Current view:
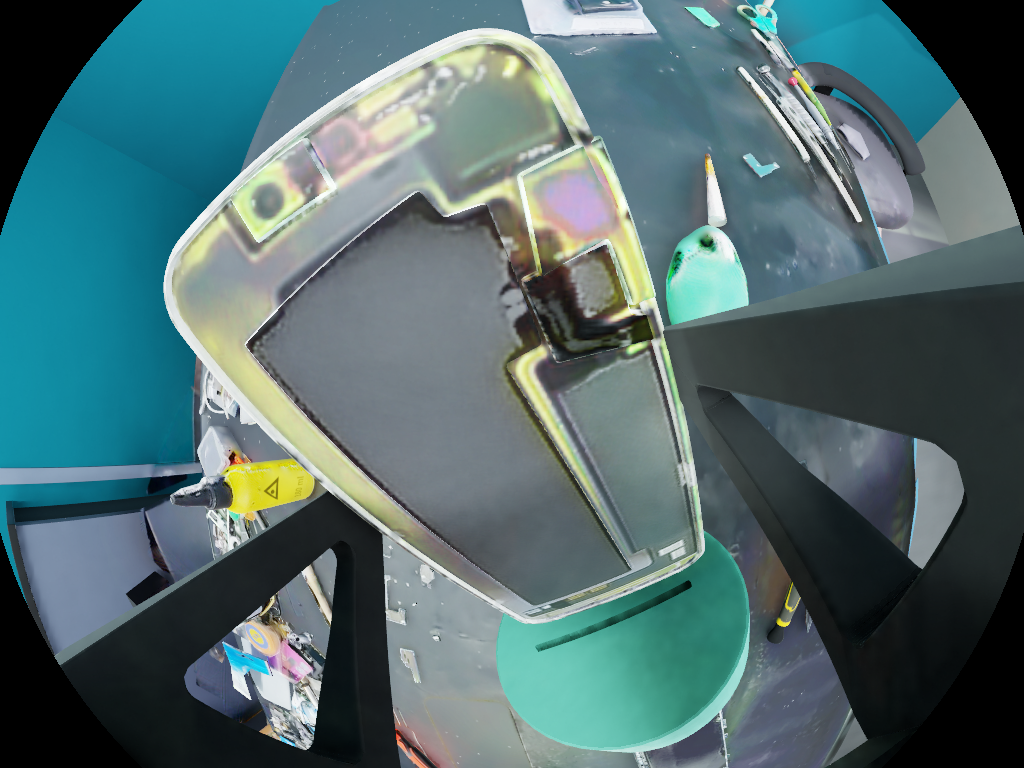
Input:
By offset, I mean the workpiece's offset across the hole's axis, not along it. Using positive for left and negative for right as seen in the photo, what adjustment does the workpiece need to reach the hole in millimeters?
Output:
+8.9 mm
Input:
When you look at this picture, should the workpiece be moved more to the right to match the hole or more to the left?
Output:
left
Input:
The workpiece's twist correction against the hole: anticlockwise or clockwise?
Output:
The twist correction is anticlockwise.
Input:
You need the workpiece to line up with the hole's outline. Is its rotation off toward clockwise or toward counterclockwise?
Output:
It's off toward clockwise.
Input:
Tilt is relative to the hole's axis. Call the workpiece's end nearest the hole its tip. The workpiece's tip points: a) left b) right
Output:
a
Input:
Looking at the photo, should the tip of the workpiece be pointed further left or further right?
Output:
It should be pointed further right.
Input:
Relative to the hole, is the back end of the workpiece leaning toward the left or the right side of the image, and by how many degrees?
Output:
Toward the right side, 3 degrees
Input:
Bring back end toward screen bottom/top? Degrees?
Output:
Toward screen top, 9°
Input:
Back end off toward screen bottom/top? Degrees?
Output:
Toward screen bottom, 9°
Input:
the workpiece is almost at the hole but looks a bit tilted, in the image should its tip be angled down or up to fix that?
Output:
its tip should be angled down.
